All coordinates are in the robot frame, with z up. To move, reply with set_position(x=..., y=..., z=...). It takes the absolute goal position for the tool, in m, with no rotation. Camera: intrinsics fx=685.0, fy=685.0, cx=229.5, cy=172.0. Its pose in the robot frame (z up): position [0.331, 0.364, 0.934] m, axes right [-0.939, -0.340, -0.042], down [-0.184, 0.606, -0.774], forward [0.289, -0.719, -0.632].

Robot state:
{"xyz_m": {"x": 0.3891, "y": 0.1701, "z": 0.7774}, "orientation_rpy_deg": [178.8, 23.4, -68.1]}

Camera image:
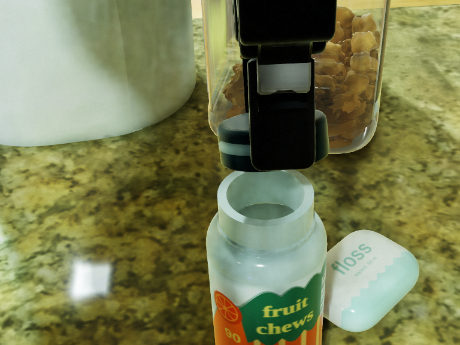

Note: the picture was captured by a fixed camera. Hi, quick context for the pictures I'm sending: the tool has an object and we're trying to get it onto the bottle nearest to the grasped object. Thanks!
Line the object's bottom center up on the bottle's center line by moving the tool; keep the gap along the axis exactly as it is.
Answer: set_position(x=0.3936, y=0.1684, z=0.7774)
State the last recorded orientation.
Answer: [178.8, 23.4, -68.1]
